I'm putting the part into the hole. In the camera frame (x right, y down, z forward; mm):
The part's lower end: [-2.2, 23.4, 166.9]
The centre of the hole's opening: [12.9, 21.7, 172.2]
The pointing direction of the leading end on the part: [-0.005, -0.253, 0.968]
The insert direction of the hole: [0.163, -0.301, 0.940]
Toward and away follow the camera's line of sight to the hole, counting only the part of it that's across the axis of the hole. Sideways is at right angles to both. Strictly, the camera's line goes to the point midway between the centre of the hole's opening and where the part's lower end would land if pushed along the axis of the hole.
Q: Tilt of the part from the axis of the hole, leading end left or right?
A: left

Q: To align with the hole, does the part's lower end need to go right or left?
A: right

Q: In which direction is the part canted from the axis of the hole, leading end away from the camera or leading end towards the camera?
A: away
